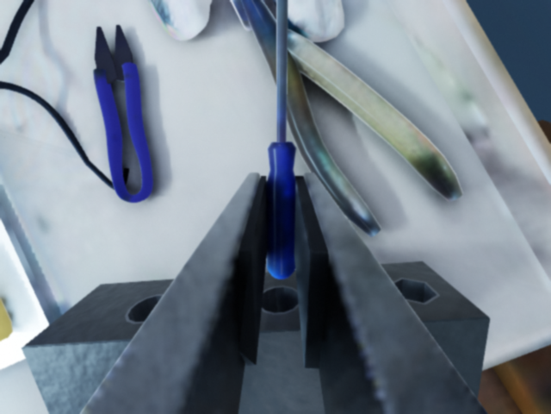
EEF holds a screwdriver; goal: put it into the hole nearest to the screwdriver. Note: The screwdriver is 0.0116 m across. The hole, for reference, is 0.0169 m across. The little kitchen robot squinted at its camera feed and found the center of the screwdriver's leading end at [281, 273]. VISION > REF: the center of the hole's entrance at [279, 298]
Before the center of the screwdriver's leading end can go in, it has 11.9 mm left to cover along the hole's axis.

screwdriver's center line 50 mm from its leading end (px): [282, 142]
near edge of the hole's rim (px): [280, 312]
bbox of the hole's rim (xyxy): [258, 287, 299, 312]
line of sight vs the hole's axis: 55 degrees
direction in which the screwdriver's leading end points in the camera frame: [0.00, 0.94, 0.33]
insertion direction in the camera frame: [0.09, 0.96, 0.25]
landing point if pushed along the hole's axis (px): [283, 299]
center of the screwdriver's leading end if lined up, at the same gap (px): [276, 272]

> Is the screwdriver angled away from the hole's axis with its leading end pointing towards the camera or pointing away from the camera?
away

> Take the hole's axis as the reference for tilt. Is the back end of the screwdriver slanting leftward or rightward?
It slants rightward.

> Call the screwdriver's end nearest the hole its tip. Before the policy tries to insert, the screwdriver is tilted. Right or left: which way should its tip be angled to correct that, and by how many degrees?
Right, 5 degrees
